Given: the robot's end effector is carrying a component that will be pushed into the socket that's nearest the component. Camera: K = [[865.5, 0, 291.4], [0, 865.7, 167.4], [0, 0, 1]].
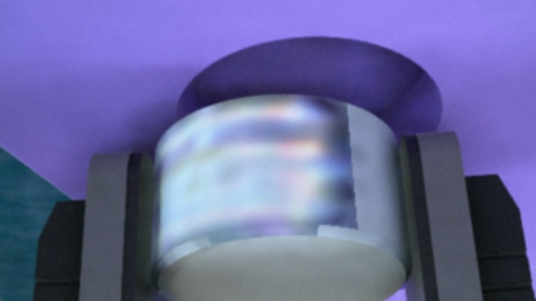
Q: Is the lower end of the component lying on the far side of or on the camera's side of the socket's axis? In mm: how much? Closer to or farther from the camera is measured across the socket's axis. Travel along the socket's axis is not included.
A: far side, 3.9 mm
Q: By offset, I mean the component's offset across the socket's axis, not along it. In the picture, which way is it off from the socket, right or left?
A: left
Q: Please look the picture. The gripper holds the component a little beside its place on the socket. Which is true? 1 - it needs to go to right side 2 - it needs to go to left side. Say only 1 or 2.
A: 1
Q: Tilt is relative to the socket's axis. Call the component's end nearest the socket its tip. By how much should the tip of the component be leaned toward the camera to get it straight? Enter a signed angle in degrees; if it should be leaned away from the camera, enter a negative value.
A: -2.4°
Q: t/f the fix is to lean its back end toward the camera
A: true
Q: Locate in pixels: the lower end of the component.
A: (277, 160)
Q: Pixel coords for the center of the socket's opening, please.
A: (309, 122)
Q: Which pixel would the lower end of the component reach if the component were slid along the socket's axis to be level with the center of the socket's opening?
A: (276, 139)
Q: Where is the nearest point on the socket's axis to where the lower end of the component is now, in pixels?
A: (311, 144)
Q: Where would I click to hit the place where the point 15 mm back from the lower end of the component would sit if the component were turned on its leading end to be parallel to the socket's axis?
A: (282, 260)
